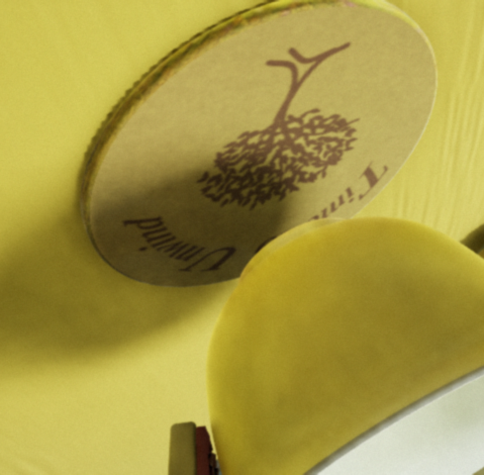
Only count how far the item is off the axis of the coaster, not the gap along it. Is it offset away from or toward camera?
Away
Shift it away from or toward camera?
Toward
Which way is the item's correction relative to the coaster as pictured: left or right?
Right
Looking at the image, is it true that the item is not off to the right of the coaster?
Yes
